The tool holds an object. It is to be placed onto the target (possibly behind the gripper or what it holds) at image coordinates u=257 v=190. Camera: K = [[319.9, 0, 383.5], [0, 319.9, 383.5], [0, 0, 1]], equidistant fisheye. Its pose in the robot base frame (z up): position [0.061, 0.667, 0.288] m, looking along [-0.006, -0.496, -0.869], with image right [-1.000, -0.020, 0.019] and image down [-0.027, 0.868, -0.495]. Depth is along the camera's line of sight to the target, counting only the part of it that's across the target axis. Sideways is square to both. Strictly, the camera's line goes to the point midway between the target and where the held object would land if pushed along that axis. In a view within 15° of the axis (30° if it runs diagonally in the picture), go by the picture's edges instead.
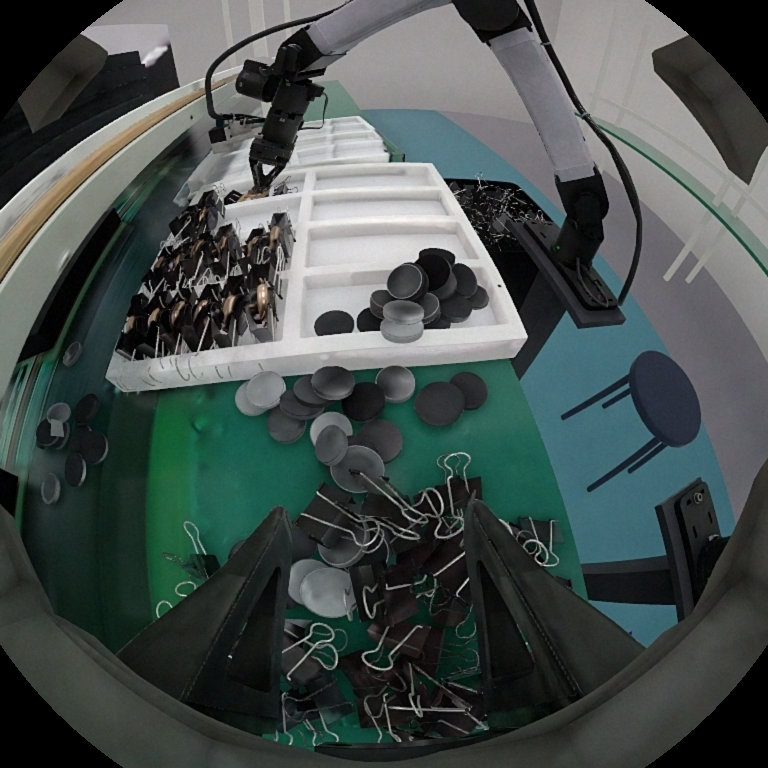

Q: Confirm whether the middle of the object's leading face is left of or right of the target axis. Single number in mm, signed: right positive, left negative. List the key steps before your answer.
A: Leading end at (261, 189), target at (257, 190)
Gap along the axis ≈ 2.0 mm
Pushed straight on, it lands at (261, 190)
Its miss has a component of 3.8 px right
Scale that way ≈ 0.56 px/mm
Offset = 3.8 / 0.56 = 6.8 mm
So: +6.8
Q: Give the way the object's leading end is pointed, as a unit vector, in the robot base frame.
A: [0.00, 0.00, -1.00]
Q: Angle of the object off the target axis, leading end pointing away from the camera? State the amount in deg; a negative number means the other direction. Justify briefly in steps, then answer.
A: If it were straight, the object would be seen about 67° from end-on
It's seen about 68° from end-on
Its back end leans 68 - 67 = 1° farther from the camera, so its leading end points closer to the camera
So: -1
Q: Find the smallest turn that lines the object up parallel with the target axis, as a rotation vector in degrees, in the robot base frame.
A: [0, 0, 0]
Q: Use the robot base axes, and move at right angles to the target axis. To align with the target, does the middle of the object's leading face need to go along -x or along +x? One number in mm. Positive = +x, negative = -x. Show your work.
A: Move right ≈ -6.9 mm, along [-0.92, -0.40, 0.00]
Move farther from the camera ≈ 7.0 mm, along [0.40, -0.92, 0.00]
x: -6.9 × -0.92 + 7.0 × 0.4 = 9.1 mm
So: +9.1
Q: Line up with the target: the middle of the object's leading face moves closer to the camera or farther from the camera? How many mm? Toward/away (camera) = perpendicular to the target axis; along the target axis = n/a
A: Can't tell exactly from this view: somewhere between 2.0 mm farther and 23.0 mm farther. I'd look again from closer, or from another side.
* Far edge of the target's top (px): (257, 186)
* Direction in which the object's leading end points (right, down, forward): [-0.02, 0.50, 0.87]
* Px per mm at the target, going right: 0.6
